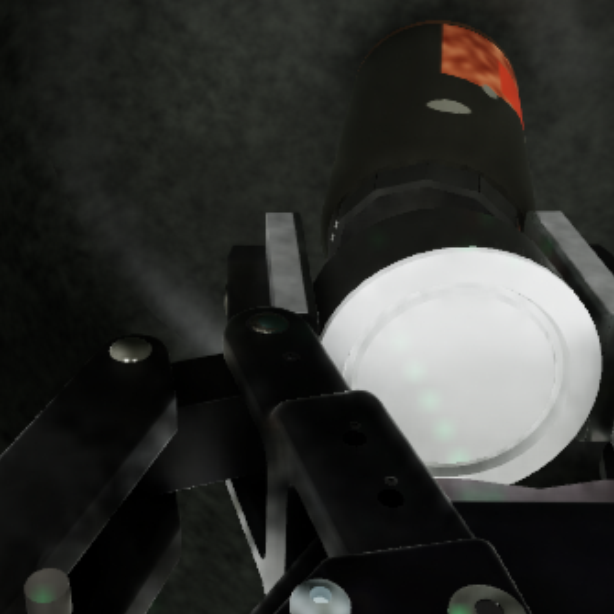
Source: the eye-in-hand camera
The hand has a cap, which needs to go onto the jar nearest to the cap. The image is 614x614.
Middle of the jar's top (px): x=423, y=265
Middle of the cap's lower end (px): x=430, y=327
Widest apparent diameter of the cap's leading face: 263 px
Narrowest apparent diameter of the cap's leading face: 223 px
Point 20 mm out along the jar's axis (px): x=420, y=330
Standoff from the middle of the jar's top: 23.5 mm
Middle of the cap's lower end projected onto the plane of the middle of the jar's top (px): x=433, y=250
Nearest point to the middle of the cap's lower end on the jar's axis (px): x=419, y=343
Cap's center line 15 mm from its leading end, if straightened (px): x=428, y=388
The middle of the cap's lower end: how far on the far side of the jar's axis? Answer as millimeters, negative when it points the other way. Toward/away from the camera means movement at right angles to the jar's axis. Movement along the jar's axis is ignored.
-3.4
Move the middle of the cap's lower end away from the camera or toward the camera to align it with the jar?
Away
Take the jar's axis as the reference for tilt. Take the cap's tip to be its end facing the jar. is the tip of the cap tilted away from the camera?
yes
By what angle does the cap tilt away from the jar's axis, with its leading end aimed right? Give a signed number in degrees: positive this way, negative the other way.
-13
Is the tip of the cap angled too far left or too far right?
Too far left
